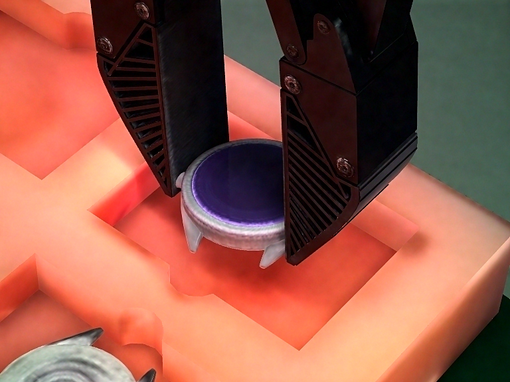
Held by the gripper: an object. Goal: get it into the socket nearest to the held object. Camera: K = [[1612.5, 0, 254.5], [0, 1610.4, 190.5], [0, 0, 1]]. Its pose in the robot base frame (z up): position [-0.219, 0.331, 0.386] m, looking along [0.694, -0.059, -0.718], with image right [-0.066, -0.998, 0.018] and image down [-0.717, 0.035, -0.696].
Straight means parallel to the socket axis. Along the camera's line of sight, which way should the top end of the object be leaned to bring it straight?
Toward the camera
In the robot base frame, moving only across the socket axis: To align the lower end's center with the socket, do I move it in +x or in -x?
-x
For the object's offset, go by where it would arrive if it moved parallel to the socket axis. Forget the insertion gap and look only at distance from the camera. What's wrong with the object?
Too far from the camera.
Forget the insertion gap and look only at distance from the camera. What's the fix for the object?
Move it toward the camera.
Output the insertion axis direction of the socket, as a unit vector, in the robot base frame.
[0.00, 0.00, -1.00]
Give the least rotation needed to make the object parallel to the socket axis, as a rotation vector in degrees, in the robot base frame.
[2, -3, 0]
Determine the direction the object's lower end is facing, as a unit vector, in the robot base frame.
[-0.06, -0.03, -1.00]
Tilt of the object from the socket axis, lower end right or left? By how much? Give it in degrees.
right, 2°
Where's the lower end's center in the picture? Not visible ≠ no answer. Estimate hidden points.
[254, 208]
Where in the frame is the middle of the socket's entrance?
[253, 219]
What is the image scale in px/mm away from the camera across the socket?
2.5
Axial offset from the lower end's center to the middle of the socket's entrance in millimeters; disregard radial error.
3.5 mm
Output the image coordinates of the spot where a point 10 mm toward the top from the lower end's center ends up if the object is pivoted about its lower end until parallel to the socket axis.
[254, 184]
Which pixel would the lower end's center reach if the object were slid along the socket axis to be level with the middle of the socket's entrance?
[254, 216]
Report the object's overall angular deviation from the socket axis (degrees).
4°
